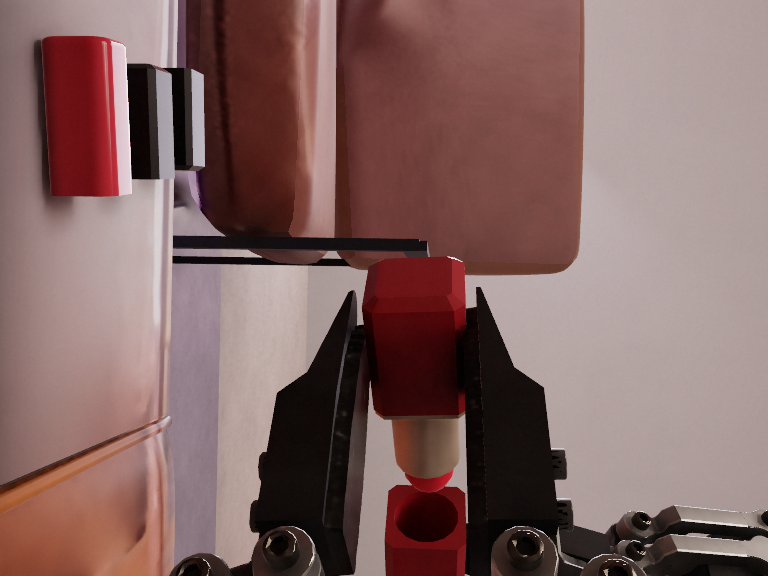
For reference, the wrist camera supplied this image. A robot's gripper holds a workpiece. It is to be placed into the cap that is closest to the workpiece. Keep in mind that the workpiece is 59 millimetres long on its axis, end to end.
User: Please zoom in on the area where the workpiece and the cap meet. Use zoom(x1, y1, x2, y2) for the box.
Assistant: zoom(260, 276, 560, 576)
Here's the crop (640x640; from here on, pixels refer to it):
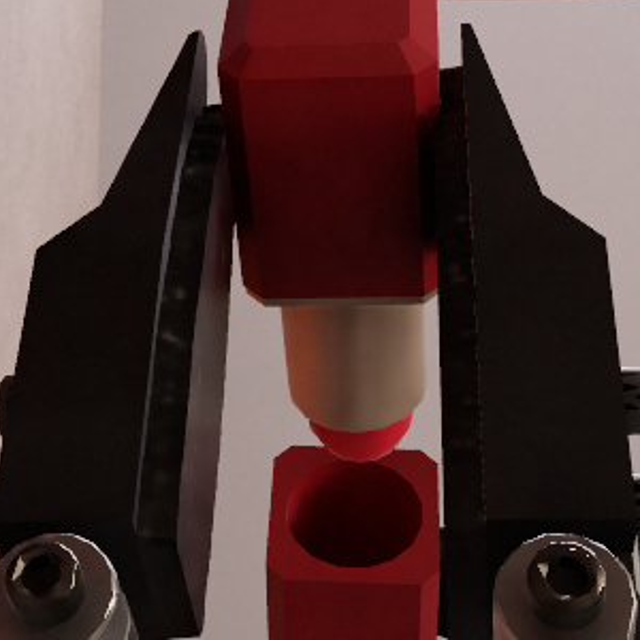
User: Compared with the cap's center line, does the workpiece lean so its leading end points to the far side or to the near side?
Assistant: Near side
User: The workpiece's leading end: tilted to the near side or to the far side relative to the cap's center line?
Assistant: Near side
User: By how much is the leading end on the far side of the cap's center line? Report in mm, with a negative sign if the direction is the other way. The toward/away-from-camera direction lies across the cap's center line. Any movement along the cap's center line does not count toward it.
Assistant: -4
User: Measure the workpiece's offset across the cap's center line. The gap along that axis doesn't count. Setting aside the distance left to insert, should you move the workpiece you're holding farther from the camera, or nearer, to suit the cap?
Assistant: Farther
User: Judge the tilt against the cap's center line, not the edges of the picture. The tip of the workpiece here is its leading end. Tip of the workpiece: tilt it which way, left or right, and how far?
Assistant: 4° to the left
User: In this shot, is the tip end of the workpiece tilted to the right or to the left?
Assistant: It's tilted to the right.
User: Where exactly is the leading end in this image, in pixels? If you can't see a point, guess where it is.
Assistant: (362, 442)
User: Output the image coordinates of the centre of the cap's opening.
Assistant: (354, 512)
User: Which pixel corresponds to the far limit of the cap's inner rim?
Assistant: (355, 459)
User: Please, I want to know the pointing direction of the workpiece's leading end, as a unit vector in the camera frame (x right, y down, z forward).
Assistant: [0.08, 0.84, 0.53]
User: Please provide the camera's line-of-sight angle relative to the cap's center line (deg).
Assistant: 40
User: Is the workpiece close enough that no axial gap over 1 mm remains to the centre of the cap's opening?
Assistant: No
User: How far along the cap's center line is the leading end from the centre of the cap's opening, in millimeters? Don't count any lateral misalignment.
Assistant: 17 mm
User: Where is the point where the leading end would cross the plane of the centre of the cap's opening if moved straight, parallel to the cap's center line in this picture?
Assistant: (361, 541)
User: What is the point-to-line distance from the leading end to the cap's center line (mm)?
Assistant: 4
